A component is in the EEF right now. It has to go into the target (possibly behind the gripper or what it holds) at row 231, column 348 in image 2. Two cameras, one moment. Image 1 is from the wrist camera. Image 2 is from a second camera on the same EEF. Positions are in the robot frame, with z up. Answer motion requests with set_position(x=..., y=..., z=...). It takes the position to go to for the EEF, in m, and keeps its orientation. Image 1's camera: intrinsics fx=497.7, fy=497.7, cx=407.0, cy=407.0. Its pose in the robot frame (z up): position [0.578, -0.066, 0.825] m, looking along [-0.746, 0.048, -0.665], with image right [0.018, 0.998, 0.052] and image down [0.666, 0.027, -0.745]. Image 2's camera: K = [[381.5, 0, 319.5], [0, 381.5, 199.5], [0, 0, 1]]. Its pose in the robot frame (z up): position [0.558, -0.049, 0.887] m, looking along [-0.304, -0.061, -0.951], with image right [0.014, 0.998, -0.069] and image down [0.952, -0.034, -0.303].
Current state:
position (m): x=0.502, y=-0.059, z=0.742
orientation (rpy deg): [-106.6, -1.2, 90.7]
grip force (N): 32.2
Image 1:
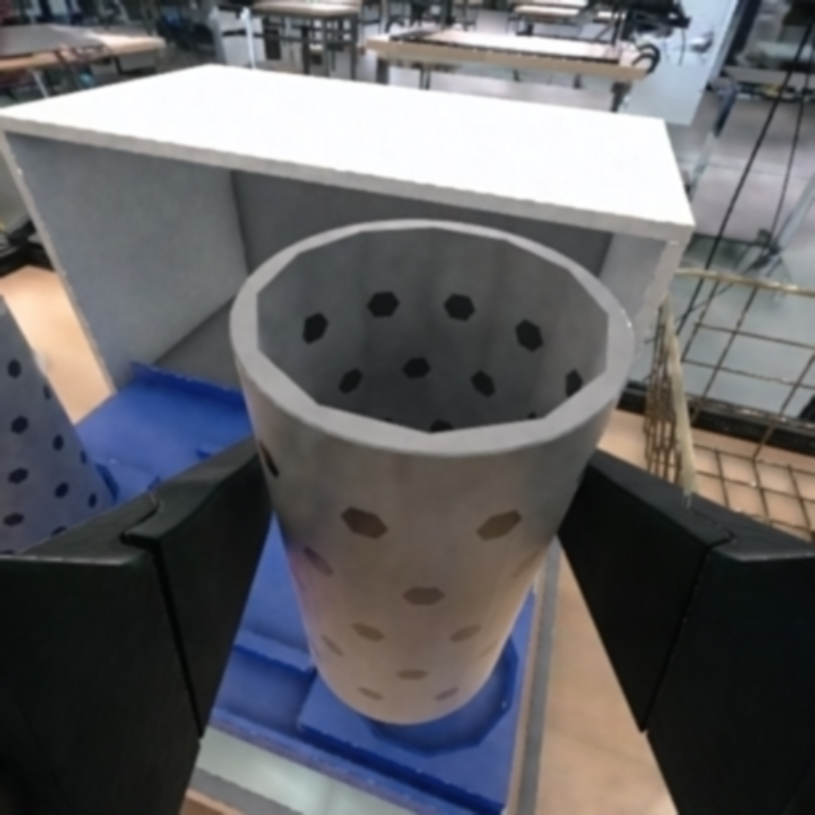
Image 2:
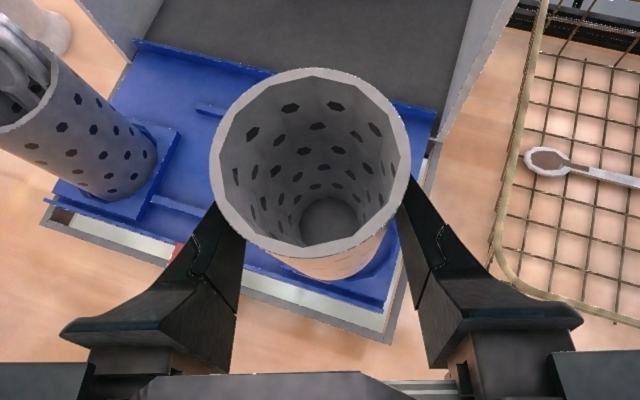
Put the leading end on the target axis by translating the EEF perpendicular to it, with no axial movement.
set_position(x=0.494, y=-0.048, z=0.742)

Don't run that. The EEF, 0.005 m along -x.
set_position(x=0.497, y=-0.059, z=0.742)
